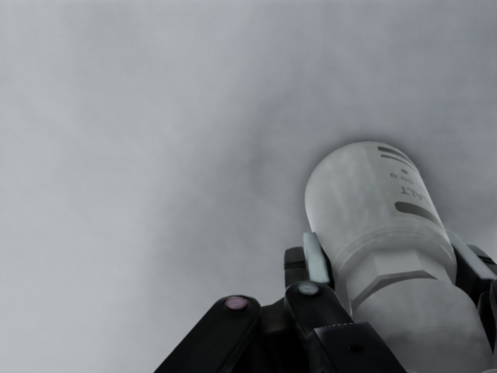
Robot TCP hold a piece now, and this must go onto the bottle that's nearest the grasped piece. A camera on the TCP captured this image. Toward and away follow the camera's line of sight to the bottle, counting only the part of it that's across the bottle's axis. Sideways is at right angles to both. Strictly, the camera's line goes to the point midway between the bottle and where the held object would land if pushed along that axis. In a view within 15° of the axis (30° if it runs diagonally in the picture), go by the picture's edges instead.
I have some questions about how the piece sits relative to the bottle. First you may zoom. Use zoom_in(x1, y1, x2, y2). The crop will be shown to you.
zoom_in(260, 153, 480, 373)
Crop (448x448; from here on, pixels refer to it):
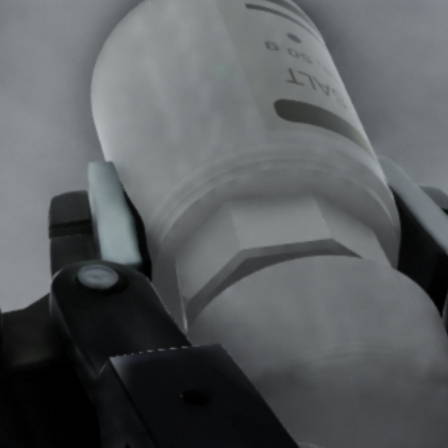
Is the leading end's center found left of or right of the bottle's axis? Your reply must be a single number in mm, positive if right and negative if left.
0
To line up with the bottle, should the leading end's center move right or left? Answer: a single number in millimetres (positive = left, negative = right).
0
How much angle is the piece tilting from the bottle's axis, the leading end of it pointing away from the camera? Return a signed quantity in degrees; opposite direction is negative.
1
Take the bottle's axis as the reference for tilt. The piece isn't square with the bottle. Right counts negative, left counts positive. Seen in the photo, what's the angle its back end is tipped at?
-2°
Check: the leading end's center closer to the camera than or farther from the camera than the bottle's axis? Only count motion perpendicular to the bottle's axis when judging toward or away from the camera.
Farther
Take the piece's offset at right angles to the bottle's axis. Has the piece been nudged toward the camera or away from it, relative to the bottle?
Away from it
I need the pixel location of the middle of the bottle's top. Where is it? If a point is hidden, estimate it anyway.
(292,326)
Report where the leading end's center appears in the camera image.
(308,366)
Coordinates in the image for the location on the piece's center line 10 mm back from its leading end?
(332,428)
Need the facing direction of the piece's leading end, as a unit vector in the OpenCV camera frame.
[0.03, -0.44, 0.90]
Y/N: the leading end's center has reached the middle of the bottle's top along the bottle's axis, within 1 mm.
No
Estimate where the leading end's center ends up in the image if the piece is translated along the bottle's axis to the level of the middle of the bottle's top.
(299,339)
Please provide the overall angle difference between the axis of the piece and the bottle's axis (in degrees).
2°
